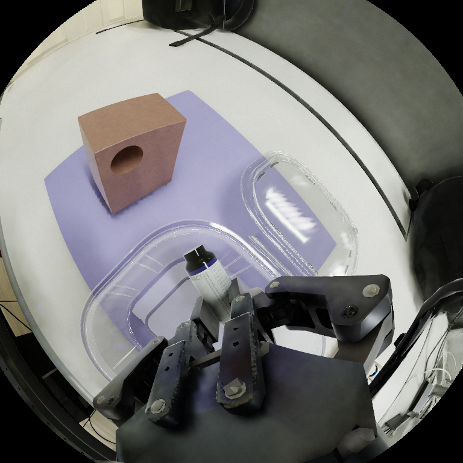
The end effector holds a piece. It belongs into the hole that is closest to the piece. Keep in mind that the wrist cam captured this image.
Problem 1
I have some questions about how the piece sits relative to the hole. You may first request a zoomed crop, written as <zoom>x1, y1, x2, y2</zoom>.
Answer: <zoom>30, 90, 270, 330</zoom>
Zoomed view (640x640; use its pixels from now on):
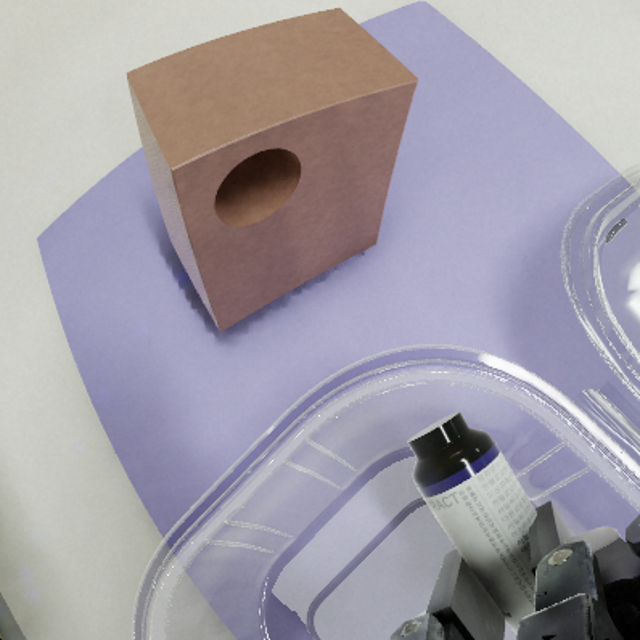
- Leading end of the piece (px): [433, 426]
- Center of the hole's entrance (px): [258, 188]
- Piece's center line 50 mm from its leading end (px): [527, 578]
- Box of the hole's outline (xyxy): [214, 148, 301, 226]
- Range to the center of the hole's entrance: 14.4 cm
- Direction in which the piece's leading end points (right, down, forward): [-0.48, -0.87, -0.10]
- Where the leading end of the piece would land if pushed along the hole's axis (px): [276, 216]
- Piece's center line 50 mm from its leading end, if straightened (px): [557, 570]
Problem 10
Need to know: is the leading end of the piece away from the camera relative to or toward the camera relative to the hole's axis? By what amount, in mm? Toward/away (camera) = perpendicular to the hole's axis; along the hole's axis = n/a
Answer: Away, 16.3 mm
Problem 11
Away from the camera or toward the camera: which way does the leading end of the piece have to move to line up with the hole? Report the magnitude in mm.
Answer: Toward, 16.3 mm
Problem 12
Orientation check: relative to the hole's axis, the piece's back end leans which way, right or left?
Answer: Left
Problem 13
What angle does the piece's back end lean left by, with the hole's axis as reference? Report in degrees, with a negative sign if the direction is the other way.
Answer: +9
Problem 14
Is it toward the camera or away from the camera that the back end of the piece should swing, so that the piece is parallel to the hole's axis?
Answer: Toward
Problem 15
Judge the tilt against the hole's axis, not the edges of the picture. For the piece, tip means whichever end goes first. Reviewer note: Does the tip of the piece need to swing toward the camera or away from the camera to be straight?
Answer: The tip needs to swing 10° away from the camera.
